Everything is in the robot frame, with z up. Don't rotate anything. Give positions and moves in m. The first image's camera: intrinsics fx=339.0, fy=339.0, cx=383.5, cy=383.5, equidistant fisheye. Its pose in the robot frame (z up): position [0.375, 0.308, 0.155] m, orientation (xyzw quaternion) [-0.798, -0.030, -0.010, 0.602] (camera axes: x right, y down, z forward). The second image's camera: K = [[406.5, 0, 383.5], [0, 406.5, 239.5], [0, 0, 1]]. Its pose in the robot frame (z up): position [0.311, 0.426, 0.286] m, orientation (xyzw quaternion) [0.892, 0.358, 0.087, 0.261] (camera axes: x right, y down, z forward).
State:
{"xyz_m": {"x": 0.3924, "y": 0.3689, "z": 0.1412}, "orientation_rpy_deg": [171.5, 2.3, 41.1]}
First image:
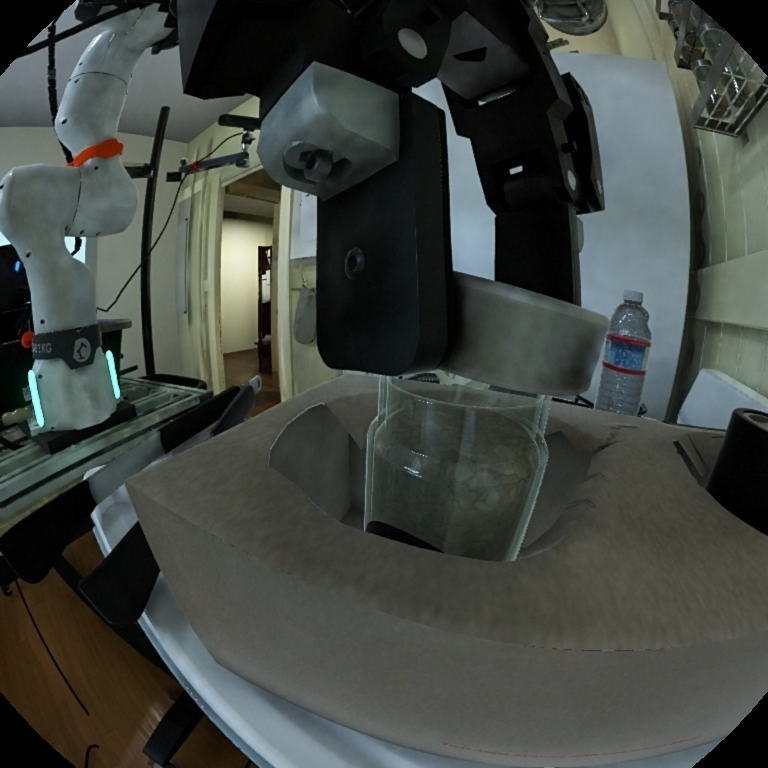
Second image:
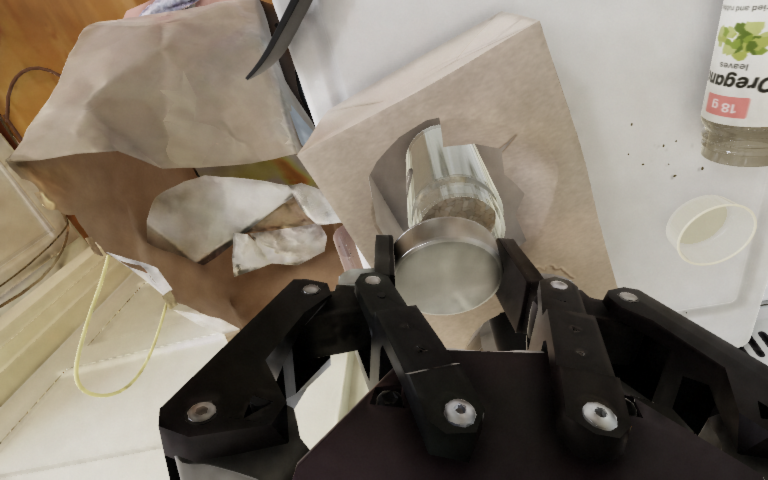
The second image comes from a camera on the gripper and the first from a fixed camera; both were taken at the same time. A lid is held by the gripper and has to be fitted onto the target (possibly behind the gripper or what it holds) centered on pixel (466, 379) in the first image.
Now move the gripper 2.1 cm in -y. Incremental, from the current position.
{"x": 0.0000, "y": -0.0210, "z": 0.0000}
